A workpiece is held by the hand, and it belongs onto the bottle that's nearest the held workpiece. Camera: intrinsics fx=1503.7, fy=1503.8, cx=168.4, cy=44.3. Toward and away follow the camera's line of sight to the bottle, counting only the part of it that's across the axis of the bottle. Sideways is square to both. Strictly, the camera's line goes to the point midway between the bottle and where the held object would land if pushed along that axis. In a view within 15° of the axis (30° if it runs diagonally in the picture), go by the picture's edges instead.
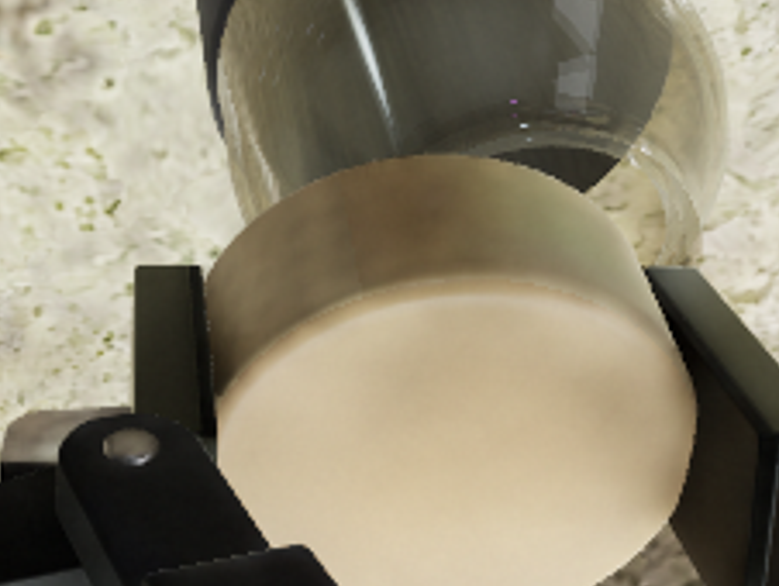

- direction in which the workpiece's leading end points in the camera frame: [-0.02, -0.52, 0.86]
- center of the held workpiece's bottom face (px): [414, 330]
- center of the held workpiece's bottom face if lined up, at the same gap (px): [558, 345]
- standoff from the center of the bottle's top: 12.4 mm
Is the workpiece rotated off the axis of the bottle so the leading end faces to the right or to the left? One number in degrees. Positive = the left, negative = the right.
-2
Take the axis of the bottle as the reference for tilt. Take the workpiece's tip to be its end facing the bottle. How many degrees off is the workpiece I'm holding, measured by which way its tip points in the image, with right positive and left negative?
2°
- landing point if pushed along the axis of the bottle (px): [394, 261]
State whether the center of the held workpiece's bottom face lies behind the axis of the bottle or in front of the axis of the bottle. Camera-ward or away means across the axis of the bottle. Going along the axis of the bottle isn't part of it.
in front
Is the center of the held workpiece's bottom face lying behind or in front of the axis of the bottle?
in front
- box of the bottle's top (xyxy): [358, 132, 704, 406]
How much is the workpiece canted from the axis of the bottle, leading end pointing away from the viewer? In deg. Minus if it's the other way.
-1
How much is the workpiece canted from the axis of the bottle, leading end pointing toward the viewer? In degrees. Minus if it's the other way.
1
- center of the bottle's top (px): [530, 276]
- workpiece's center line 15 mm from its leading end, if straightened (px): [441, 425]
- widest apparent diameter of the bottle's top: 351 px
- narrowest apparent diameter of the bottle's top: 269 px
